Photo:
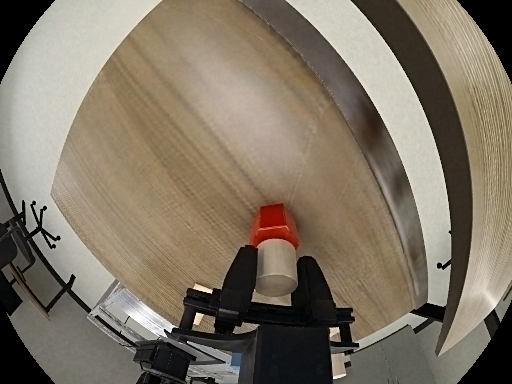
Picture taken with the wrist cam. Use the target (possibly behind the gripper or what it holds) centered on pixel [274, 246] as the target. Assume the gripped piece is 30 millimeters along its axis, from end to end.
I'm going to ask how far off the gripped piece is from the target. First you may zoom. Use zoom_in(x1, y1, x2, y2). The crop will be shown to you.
zoom_in(210, 180, 340, 310)
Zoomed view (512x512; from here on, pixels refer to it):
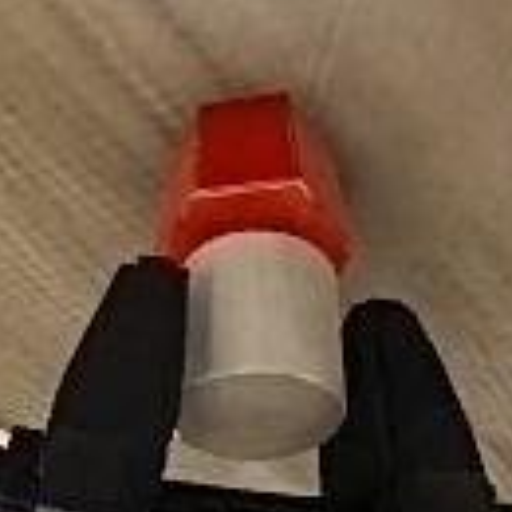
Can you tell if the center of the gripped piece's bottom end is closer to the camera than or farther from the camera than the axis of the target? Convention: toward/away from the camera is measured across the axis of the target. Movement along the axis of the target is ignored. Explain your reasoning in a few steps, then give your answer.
Leading end at [257, 284], target at [252, 263]
Gap along the axis ≈ 11.9 mm
Pushed straight on, it lands at [255, 247]
Its miss has a component of 16.1 px closer to the camera
Scale that way ≈ 3.93 px/mm
Offset = 16.1 / 3.93 = 4.1 mm
Final answer: closer
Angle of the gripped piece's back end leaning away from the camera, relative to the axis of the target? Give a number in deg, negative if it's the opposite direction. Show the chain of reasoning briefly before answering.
If it were straight, the gripped piece would be seen about 39° from end-on
It's seen about 49° from end-on
Its back end leans 49 - 39 = 10° farther from the camera, so its leading end points closer to the camera
Final answer: 10
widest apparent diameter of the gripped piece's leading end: 156 px
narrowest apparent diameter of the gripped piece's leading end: 102 px
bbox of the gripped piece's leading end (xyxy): [178, 229, 335, 331]
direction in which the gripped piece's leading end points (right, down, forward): [0.08, -0.51, 0.85]
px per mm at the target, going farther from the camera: 3.9
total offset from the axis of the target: 4.2 mm
